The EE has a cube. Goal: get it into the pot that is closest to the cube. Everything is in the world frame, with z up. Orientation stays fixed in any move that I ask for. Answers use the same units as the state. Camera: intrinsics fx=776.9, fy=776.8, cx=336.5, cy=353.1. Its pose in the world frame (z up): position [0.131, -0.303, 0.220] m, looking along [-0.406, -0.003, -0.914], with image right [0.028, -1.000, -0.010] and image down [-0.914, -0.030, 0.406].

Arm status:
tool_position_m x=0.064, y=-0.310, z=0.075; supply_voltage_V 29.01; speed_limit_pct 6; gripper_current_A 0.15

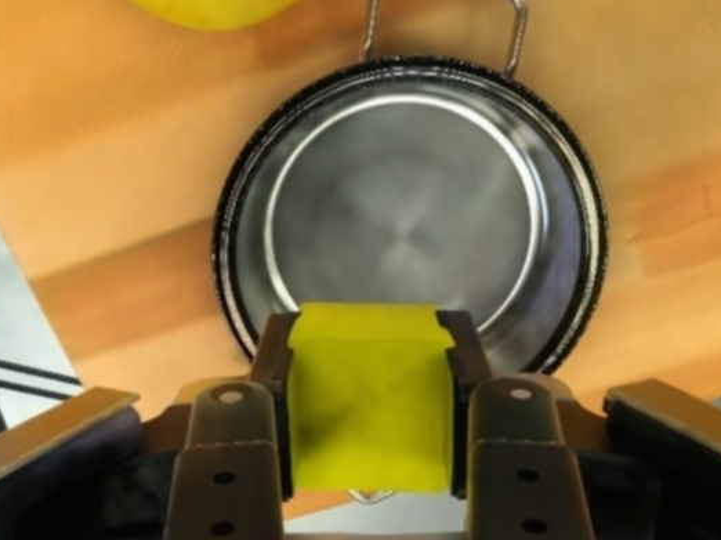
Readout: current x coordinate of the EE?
0.064 m
